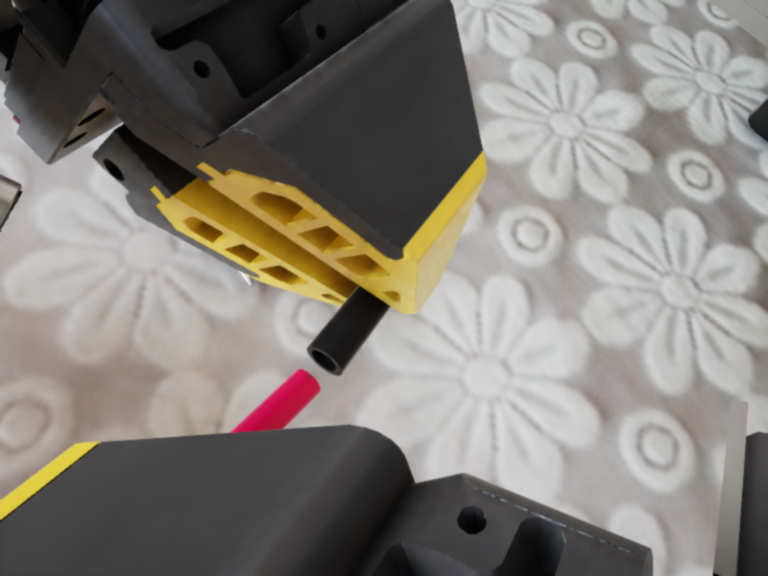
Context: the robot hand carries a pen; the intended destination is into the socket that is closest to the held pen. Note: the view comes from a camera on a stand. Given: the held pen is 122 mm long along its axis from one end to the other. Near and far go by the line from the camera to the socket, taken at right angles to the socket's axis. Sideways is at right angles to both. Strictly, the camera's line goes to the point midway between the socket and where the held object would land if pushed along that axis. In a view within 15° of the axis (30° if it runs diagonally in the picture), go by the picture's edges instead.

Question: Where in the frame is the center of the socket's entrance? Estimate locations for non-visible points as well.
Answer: (324, 361)
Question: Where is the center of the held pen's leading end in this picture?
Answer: (307, 381)
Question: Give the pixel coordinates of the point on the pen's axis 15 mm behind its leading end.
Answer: (260, 427)
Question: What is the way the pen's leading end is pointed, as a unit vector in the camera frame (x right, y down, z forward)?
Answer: [0.57, -0.52, 0.64]
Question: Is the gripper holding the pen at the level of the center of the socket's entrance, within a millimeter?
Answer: no
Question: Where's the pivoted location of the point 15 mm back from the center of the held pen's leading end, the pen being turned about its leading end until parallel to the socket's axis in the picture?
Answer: (265, 436)
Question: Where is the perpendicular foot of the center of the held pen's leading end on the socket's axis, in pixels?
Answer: (307, 381)
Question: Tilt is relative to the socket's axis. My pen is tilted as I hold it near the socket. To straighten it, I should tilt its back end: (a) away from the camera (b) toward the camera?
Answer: a
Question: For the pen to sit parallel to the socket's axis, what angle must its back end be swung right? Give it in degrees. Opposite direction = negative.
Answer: +8
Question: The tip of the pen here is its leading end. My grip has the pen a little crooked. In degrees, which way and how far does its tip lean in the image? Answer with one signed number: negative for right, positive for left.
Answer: -8°
